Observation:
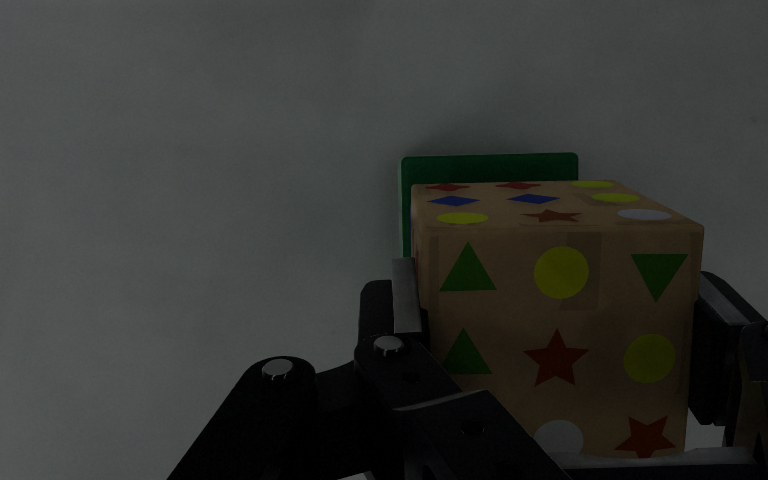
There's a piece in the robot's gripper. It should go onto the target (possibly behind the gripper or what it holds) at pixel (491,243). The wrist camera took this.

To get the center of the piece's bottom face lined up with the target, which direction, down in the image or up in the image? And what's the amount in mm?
8.5 mm up
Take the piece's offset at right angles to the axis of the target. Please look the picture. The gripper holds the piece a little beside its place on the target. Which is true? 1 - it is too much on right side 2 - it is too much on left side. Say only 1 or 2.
1
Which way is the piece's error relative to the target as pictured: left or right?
Right
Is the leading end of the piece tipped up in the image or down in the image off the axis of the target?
up
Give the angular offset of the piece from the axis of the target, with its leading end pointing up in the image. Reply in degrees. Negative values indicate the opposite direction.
+7.0
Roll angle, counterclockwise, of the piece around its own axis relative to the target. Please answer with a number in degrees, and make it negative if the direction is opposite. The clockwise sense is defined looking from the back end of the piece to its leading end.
-0.6
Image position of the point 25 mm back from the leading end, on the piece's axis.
(528, 310)
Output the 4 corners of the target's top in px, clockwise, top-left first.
(401, 156), (580, 152), (578, 327), (404, 332)
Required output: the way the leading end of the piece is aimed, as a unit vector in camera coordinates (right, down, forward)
[0.00, -0.24, 0.97]
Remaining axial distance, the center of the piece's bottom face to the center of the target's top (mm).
Can't tell exactly from nearly end-on: roughly 0 to 21 mm. A side view would help.
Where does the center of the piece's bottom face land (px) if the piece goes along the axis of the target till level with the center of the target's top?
(503, 273)
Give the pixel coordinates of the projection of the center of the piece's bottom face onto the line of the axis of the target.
(496, 248)
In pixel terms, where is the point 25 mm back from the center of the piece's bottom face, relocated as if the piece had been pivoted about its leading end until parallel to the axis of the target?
(528, 297)
